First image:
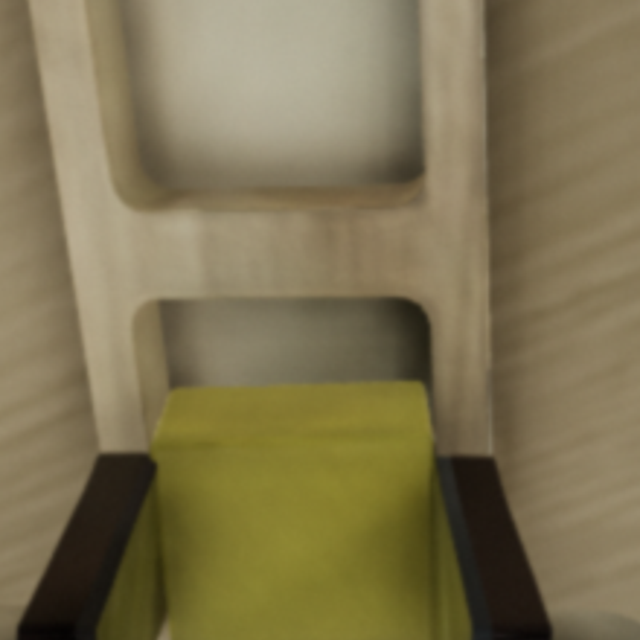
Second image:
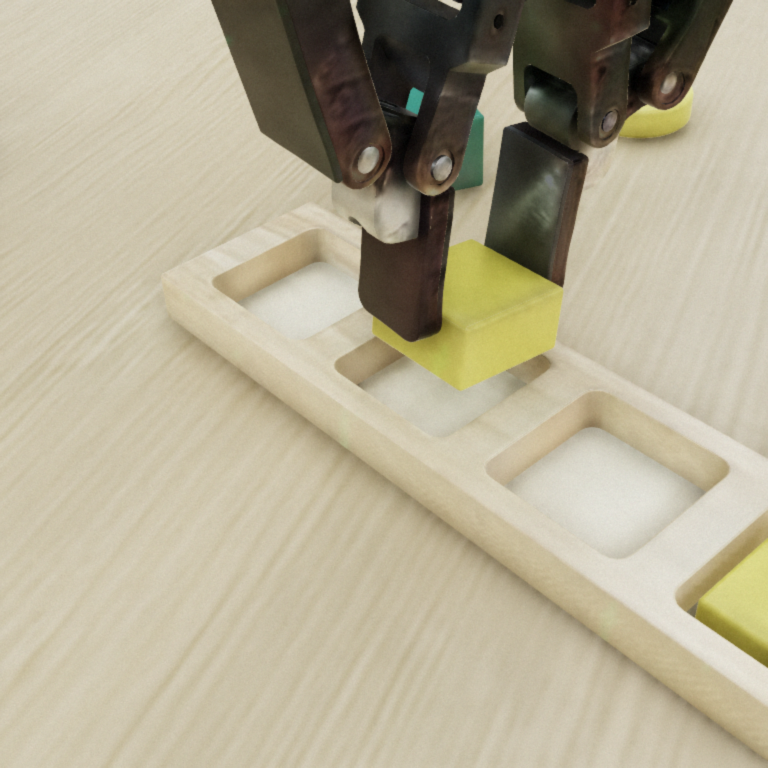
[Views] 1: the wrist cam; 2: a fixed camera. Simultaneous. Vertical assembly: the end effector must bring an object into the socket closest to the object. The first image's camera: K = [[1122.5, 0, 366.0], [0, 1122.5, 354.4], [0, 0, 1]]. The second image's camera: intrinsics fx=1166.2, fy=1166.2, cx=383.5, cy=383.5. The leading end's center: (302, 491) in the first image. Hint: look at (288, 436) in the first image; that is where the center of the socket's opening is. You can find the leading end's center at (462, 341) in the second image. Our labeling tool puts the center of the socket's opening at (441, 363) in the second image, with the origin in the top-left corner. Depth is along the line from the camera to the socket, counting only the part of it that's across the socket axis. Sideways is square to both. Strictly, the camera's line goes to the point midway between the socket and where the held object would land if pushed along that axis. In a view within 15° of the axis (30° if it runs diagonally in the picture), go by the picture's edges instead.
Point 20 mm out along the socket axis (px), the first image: (257, 511)
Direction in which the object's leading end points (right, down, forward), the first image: [-0.02, -0.36, 0.93]
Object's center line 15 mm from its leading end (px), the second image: (468, 286)
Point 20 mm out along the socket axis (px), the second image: (440, 296)
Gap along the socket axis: 7.5 mm
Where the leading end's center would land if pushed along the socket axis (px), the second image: (462, 366)
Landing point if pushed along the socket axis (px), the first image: (312, 464)

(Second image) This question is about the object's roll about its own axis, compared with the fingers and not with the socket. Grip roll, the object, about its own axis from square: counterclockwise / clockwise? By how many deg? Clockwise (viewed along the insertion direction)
Counterclockwise, 3 degrees

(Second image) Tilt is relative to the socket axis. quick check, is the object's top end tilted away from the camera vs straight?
yes

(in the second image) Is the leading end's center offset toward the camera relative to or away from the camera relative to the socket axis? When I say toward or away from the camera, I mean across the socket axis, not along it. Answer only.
Toward

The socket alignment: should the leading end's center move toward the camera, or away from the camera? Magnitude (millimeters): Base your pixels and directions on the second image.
Away, 1.0 mm

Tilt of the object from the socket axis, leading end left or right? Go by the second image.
Left

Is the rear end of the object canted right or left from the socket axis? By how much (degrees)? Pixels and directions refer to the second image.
Right, 5 degrees

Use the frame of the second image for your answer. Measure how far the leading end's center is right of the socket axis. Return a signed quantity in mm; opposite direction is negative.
5.1

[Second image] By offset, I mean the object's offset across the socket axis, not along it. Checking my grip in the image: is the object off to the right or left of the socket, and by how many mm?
Right, 5.1 mm

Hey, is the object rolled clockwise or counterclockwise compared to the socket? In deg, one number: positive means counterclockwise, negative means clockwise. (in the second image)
-1

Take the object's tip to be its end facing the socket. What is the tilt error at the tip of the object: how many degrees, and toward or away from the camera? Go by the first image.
4° away from the camera

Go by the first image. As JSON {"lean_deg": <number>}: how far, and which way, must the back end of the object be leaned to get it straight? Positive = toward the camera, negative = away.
{"lean_deg": -4}
